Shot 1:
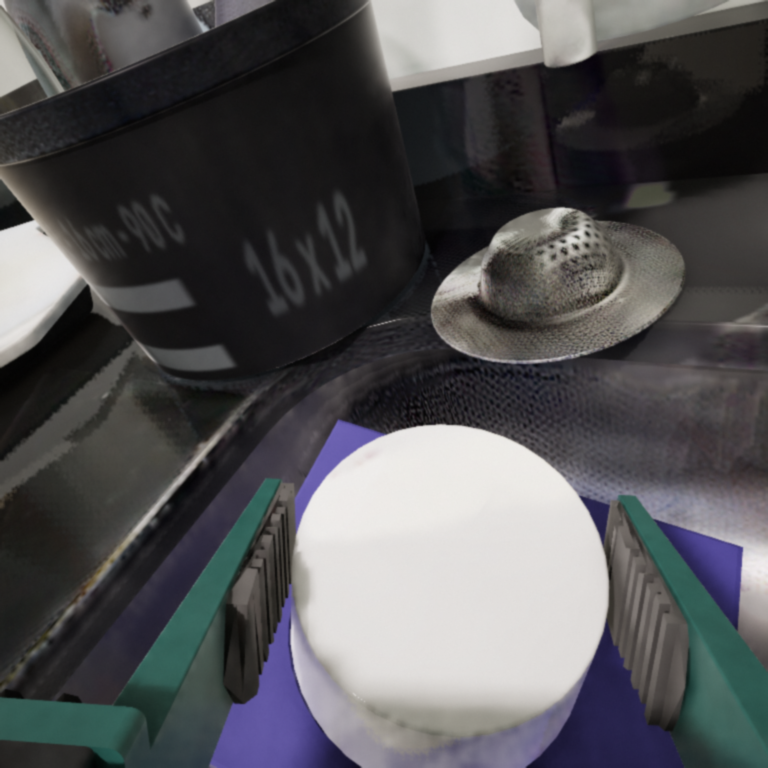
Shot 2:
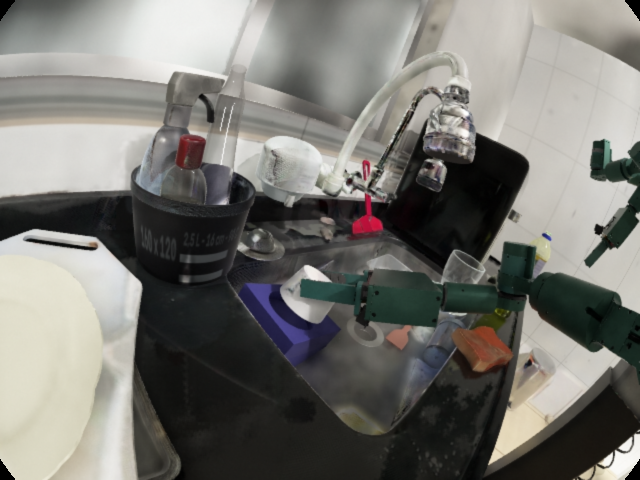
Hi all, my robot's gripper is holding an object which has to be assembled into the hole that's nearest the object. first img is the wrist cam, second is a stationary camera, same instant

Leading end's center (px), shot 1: (436,620)
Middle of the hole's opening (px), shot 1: (425,620)
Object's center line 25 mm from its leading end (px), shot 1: (441,592)
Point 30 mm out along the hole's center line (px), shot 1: (425,584)
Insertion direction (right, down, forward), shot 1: [0.05, 0.62, 0.78]
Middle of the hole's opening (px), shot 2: (292,309)
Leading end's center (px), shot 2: (301,304)
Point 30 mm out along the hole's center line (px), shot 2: (303,295)
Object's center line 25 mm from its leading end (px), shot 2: (311,292)
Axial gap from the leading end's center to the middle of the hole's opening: 16.2 mm
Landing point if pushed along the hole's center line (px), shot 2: (295,311)
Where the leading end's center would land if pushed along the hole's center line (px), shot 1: (435,638)
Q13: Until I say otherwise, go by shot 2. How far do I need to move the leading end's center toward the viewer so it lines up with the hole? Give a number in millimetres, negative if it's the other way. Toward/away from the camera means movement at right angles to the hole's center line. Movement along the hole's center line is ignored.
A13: 2.7
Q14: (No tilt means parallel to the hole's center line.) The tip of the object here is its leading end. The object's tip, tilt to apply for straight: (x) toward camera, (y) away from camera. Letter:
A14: y
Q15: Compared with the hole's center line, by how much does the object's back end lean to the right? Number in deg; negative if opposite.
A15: 3
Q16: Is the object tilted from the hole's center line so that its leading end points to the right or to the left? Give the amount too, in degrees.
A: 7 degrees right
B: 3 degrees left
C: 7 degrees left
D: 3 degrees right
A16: B
